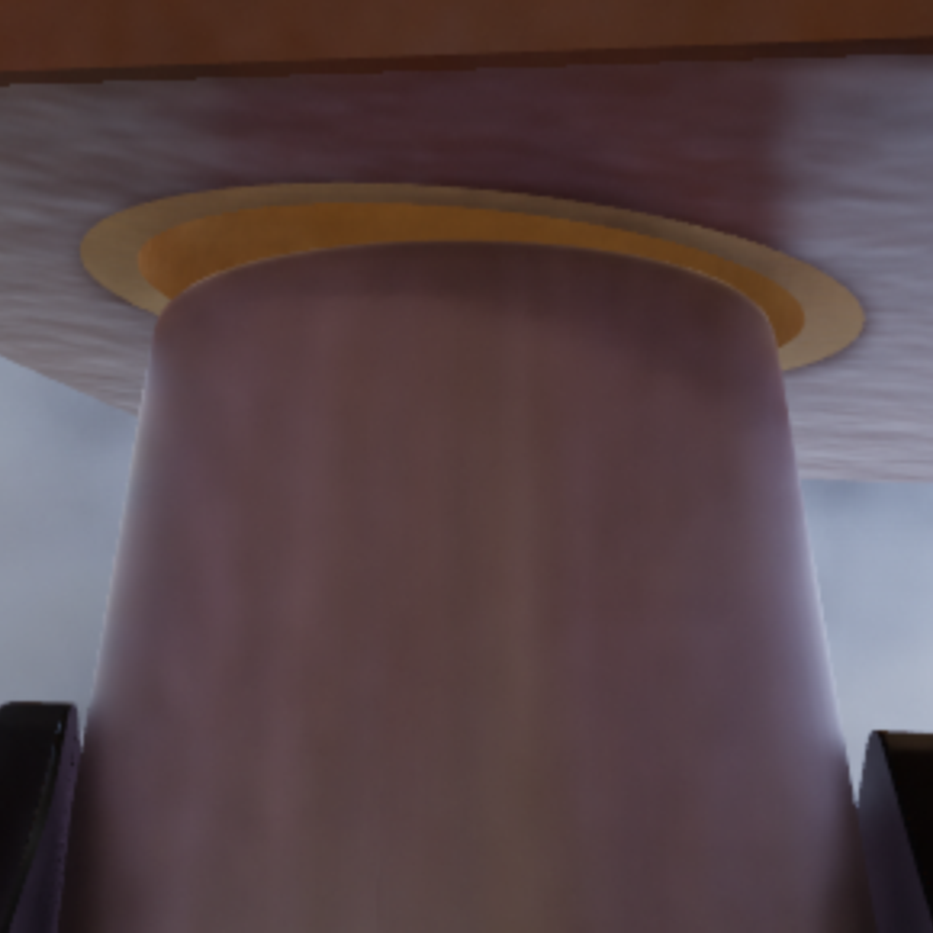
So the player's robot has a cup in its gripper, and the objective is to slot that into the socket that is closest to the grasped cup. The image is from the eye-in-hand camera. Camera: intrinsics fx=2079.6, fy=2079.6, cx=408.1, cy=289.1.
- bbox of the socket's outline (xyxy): [137, 203, 804, 376]
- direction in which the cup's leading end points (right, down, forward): [0.01, -0.96, 0.27]
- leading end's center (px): (463, 320)
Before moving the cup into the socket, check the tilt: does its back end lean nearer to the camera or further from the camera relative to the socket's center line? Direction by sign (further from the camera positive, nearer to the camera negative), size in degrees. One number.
-1
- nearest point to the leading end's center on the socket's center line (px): (465, 334)
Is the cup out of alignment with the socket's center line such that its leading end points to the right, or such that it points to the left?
left
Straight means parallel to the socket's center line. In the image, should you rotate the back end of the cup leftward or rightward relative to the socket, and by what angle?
Leftward, 5°
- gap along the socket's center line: 3 mm
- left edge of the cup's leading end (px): (159, 316)
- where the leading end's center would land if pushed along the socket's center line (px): (466, 287)
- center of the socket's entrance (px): (468, 302)
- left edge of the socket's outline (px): (138, 271)
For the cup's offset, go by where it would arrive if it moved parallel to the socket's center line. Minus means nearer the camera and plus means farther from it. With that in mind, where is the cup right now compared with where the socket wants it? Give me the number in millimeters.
-6 mm
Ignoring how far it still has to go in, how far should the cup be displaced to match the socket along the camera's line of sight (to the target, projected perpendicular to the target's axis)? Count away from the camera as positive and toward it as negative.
+6 mm
